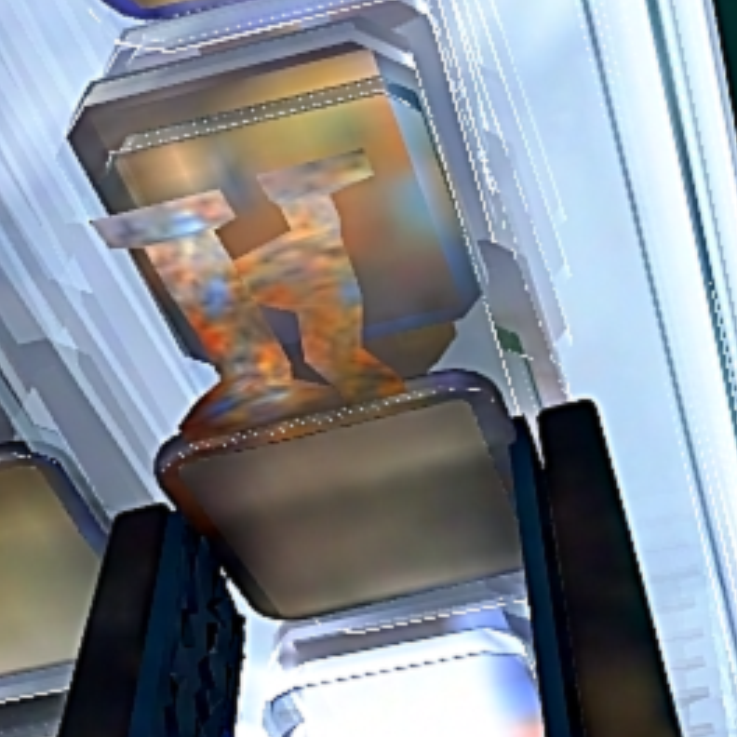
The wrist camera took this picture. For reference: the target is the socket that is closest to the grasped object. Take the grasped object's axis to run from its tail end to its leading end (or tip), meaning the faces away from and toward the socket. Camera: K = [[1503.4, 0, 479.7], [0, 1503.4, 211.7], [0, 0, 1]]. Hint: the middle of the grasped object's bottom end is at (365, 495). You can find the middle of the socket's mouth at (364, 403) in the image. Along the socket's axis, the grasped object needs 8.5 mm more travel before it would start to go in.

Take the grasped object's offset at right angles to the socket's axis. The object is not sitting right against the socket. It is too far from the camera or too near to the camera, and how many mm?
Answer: Too far from the camera, by 4.9 mm.
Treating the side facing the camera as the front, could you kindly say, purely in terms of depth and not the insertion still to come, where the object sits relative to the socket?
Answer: Behind it
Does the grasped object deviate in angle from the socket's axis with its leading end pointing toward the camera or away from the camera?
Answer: toward
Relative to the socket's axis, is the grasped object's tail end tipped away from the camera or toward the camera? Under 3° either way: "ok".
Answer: away
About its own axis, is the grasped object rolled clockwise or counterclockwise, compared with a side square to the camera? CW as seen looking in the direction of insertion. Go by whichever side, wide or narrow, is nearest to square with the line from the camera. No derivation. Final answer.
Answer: counterclockwise
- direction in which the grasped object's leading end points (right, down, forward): [-0.13, -0.74, 0.66]
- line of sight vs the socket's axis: 47°
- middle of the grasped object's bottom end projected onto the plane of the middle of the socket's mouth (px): (365, 434)
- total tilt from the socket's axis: 10°
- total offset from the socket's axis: 4.9 mm
